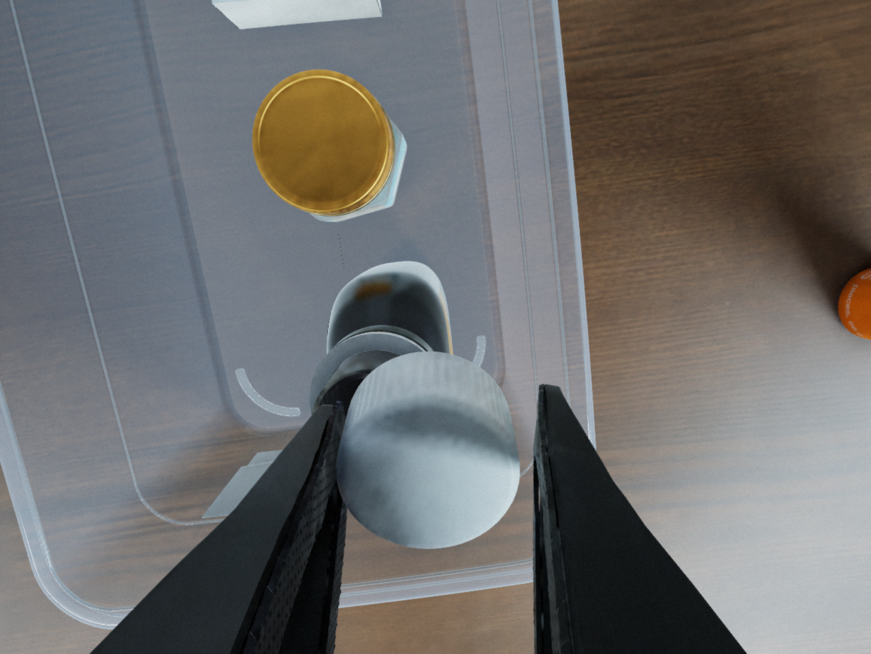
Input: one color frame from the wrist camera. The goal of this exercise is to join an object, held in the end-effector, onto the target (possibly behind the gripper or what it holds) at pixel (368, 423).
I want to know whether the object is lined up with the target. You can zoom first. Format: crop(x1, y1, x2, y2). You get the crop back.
crop(180, 210, 620, 650)
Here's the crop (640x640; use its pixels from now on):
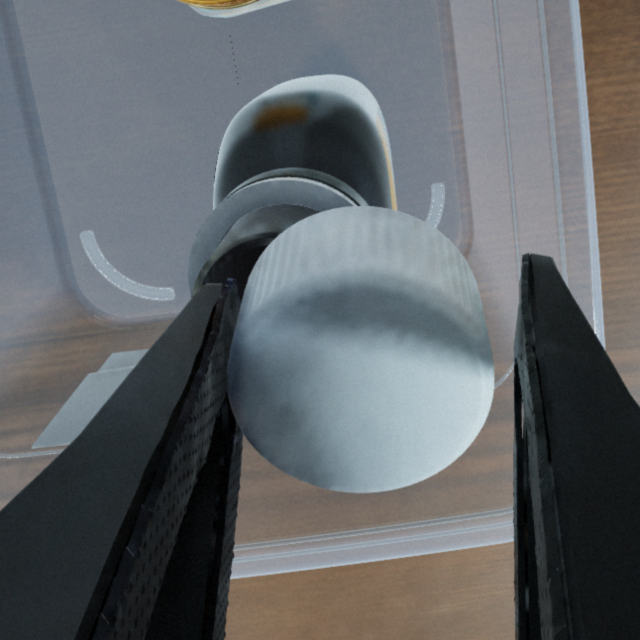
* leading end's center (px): [362, 312]
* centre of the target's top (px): [273, 311]
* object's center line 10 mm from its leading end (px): [361, 359]
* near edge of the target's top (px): [292, 231]
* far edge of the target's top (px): [255, 388]
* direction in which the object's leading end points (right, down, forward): [0.00, -0.38, 0.93]
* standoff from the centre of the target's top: 4 mm
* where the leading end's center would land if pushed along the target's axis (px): [362, 302]
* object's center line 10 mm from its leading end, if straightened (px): [359, 342]
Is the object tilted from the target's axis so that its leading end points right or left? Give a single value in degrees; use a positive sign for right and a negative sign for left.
-4
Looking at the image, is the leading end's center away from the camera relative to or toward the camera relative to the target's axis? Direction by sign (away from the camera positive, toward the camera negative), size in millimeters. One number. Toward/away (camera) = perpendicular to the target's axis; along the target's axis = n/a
-4
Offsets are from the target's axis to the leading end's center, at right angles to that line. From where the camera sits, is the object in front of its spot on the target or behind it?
in front
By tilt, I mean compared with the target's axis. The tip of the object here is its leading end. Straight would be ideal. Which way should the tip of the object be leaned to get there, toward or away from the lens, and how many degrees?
Away from the lens, 12°
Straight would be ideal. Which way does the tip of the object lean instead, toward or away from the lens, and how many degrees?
Toward the lens, 12°
